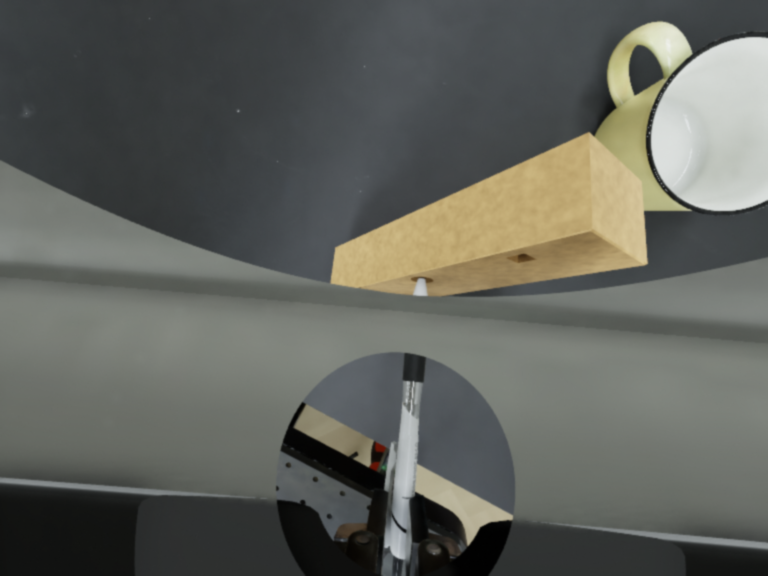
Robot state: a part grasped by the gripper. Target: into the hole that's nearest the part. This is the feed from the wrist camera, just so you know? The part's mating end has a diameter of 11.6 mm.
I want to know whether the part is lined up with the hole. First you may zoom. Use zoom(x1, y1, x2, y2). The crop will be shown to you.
zoom(340, 230, 440, 330)
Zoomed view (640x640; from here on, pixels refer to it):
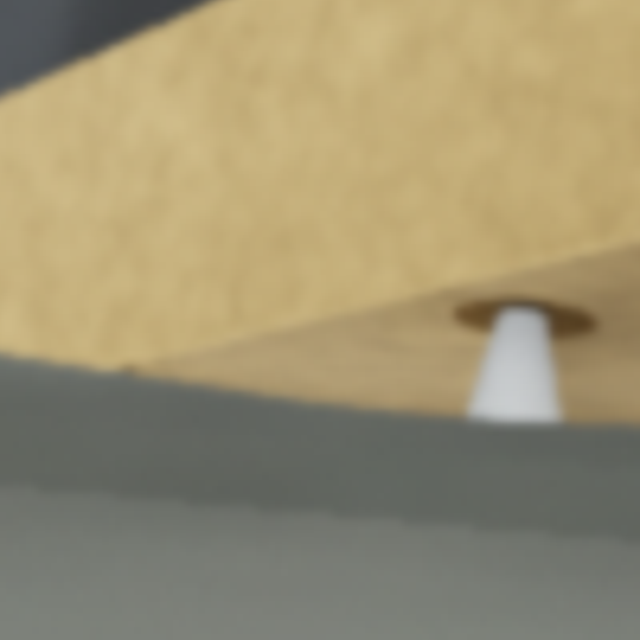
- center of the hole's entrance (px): (525, 319)
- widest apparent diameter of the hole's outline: 145 px
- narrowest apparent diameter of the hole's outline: 38 px
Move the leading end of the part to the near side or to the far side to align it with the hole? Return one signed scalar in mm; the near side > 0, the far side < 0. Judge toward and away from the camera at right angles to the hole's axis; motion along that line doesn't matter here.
-3.4
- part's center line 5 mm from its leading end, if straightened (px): (518, 370)
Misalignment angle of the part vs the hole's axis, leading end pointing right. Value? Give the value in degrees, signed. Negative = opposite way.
0
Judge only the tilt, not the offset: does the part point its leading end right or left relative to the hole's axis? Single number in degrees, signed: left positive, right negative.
0
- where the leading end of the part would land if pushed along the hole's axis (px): (523, 308)
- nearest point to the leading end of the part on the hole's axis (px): (525, 323)
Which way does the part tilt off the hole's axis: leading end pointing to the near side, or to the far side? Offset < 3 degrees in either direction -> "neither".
neither
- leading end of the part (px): (522, 312)
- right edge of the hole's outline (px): (598, 325)
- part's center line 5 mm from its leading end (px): (517, 371)
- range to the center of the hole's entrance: 19.5 cm
